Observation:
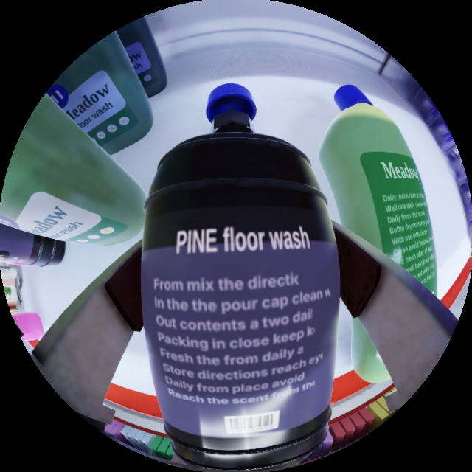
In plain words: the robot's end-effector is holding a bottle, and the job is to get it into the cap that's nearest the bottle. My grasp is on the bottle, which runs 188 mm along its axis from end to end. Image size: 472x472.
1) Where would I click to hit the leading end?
x=231, y=126
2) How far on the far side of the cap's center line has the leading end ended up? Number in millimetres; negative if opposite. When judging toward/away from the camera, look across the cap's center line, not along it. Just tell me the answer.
3.4
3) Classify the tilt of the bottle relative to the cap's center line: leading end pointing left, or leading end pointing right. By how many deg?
Right, 0.5°
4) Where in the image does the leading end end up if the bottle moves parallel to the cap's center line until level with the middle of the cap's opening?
x=231, y=116
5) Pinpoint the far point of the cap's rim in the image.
x=232, y=127
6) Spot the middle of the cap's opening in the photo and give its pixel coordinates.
x=231, y=112
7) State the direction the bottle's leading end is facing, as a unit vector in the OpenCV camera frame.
[-0.05, -0.95, 0.31]
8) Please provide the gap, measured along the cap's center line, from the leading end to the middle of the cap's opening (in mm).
10.8 mm
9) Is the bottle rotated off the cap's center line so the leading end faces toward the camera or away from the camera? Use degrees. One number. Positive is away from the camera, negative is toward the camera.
9.0
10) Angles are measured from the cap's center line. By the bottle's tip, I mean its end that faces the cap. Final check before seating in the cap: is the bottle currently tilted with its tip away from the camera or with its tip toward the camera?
It is tilted with its tip 9.0° away from the camera.
